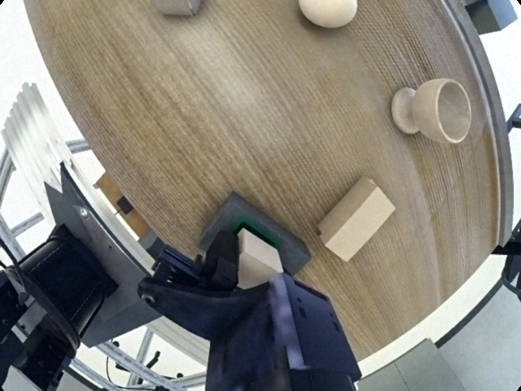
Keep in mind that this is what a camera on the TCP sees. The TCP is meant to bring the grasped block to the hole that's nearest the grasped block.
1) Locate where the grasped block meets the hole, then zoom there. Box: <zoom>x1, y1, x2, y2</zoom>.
<zoom>200, 190, 310, 300</zoom>
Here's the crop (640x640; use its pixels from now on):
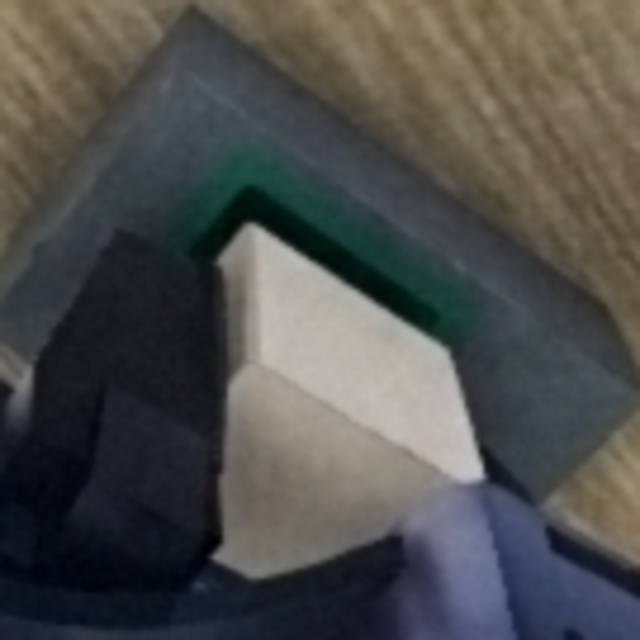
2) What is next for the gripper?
Move the grasped block 2 mm to the far side. Then push it straight in.
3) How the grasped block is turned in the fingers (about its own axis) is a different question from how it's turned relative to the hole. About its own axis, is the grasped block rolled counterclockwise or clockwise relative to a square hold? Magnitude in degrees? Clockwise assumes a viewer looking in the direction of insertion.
0°
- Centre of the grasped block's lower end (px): (278, 375)
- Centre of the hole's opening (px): (273, 334)
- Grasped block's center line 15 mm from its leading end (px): (283, 448)
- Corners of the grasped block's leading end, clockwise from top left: (248, 218), (454, 351), (305, 512), (104, 395)
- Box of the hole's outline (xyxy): [102, 179, 445, 470]
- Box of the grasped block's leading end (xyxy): [104, 218, 454, 512]
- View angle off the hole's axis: 31°
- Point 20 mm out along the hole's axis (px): (275, 424)
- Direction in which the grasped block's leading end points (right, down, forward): [-0.08, -0.29, 0.95]
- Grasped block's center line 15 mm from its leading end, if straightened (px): (281, 449)
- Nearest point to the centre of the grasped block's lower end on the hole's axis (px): (274, 386)
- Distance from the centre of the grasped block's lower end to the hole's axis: 2 mm
